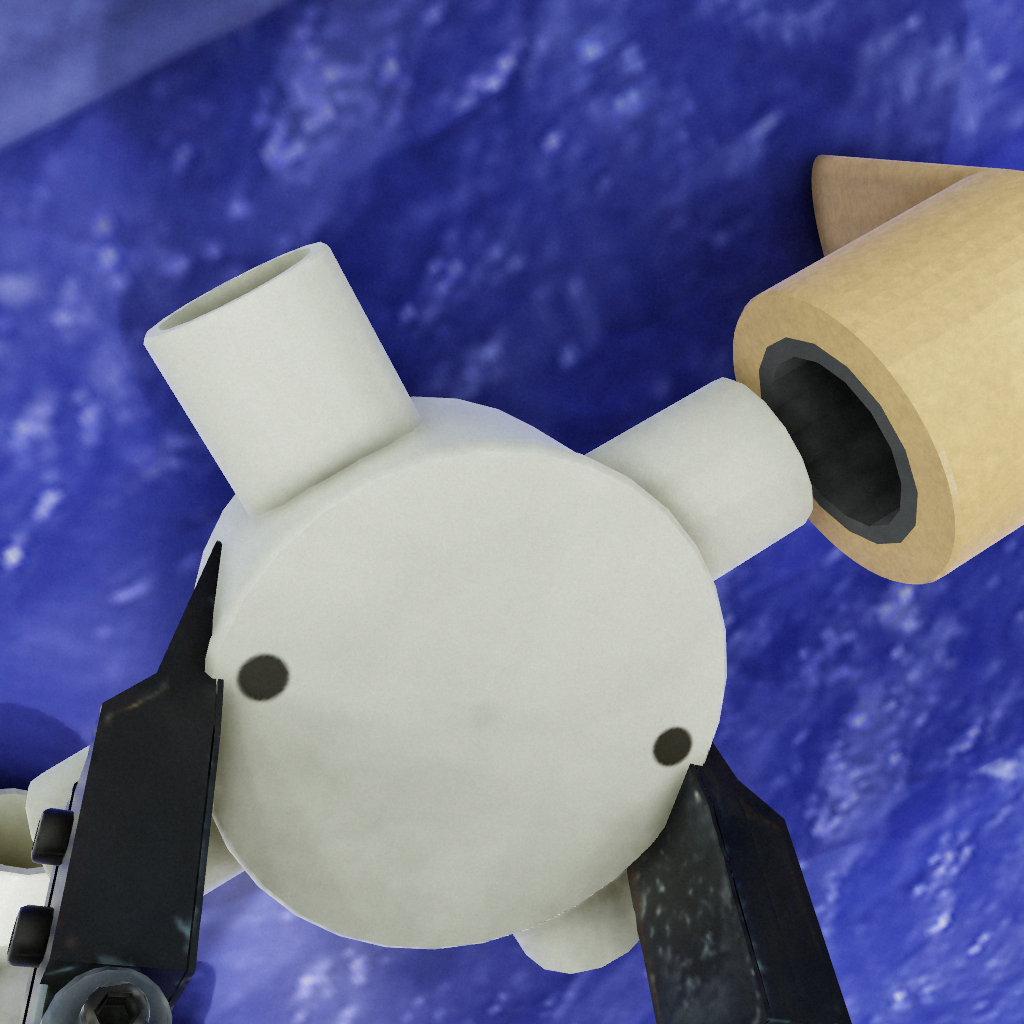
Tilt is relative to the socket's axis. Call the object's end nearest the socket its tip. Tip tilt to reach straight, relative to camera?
2° away from the camera.
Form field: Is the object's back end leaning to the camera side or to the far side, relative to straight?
The back end leans 2° to the far side.
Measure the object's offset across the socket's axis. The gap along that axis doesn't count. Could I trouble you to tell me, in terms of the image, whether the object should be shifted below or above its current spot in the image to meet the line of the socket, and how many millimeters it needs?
Below, 4 mm
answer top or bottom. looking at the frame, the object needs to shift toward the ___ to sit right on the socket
bottom
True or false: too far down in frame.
False
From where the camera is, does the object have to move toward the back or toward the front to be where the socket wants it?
front
